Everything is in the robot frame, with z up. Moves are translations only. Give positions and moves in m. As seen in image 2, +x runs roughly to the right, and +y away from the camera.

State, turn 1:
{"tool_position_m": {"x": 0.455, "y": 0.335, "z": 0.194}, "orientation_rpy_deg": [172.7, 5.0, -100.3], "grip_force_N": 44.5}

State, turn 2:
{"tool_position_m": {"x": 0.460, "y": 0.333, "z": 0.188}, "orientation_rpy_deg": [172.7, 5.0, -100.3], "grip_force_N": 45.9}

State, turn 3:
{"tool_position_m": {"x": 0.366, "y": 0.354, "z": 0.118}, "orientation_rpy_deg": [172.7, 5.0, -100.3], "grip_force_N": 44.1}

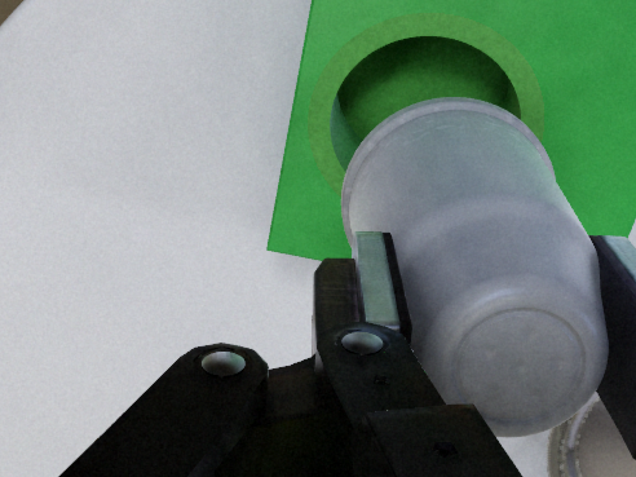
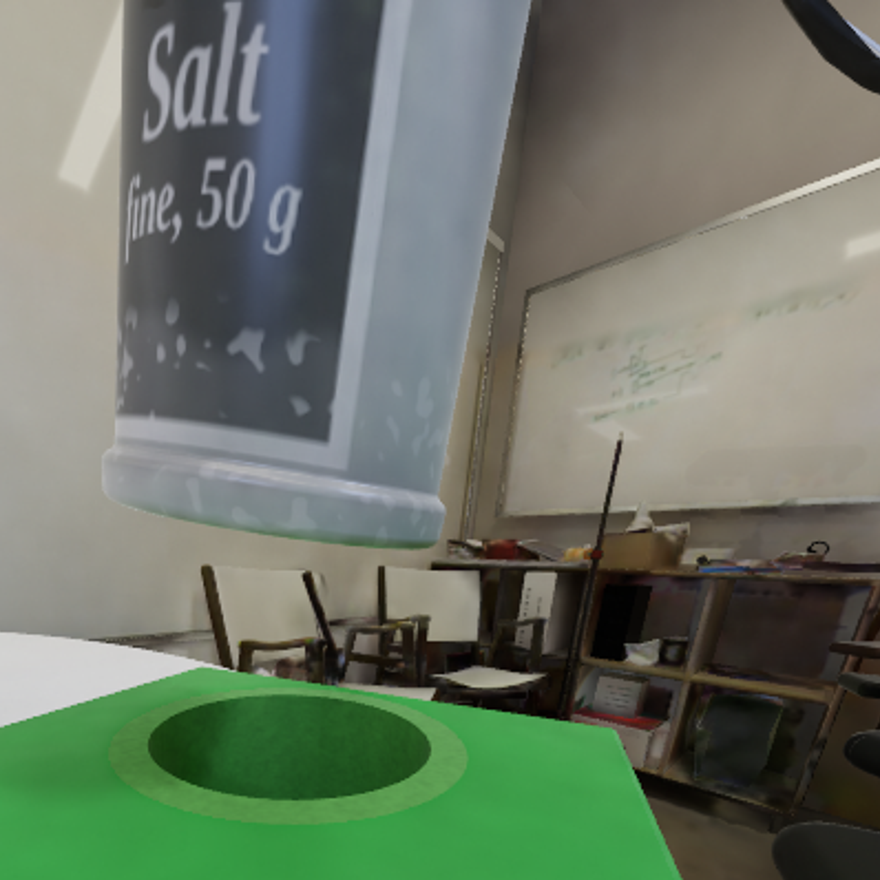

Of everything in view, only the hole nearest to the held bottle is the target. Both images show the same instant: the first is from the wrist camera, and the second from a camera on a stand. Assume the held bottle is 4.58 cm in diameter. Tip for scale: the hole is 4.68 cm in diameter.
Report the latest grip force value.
44.1 N
